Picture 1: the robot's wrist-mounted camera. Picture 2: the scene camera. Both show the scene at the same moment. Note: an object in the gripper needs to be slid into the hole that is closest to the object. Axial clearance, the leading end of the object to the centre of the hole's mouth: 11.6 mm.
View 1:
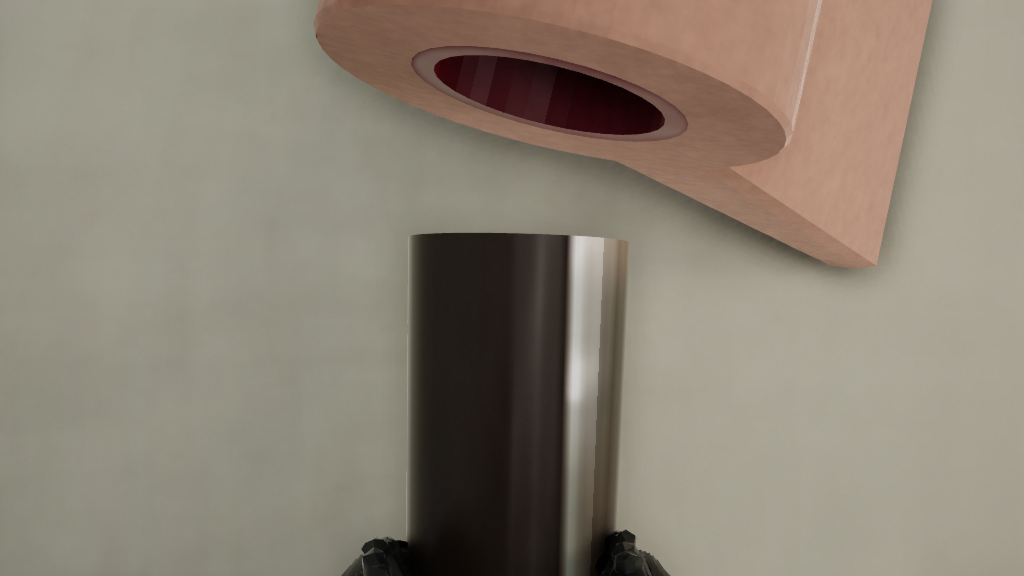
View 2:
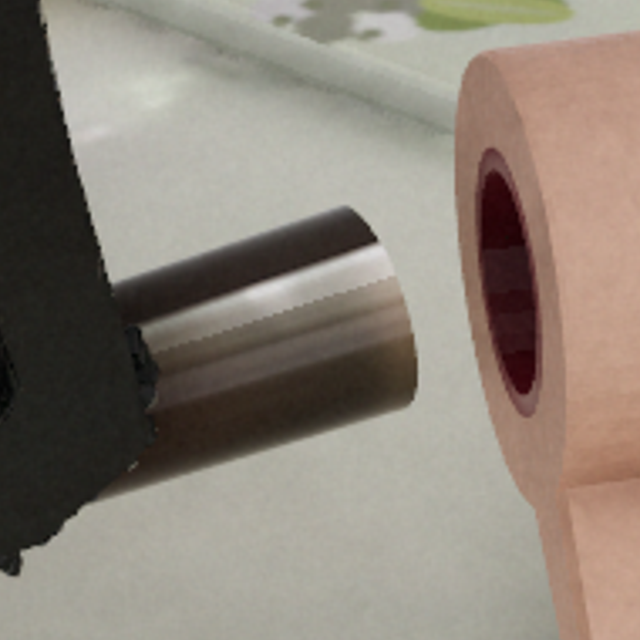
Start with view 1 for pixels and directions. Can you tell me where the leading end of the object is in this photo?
x=519, y=240

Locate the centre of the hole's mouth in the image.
x=548, y=97

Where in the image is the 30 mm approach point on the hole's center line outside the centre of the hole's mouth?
x=460, y=466

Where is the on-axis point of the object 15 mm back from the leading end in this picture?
x=514, y=429

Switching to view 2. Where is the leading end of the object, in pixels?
x=371, y=307

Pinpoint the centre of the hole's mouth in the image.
x=508, y=282

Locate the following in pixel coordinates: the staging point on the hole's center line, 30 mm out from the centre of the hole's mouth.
x=149, y=332

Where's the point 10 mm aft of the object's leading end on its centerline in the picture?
x=259, y=343

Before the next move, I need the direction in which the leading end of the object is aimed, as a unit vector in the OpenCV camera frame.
[0.88, -0.29, 0.38]

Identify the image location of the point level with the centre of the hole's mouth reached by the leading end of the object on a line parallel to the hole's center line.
x=509, y=288

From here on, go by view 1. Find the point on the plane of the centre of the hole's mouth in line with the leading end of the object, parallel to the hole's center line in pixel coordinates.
x=552, y=99

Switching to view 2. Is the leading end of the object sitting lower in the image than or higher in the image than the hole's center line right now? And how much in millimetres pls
0.5 mm lower

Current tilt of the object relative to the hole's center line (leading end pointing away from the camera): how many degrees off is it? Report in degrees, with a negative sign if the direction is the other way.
8.3

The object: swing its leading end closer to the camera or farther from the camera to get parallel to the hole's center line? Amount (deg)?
8.3° closer

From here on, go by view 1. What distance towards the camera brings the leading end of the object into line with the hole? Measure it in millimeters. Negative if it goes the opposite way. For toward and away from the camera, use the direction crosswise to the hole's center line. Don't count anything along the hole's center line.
0.4
